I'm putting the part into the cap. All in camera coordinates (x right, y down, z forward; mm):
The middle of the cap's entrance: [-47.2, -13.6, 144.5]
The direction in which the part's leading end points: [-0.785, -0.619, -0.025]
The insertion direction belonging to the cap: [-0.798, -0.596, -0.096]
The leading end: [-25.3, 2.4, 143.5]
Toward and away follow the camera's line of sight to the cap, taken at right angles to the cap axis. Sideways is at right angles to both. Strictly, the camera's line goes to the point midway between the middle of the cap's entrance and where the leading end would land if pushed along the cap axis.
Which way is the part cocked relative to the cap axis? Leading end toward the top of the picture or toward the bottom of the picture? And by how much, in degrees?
up, 2°
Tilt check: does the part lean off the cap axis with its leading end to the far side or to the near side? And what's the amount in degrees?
far side, 4°
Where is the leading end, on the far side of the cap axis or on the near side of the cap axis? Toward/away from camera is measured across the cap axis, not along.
near side
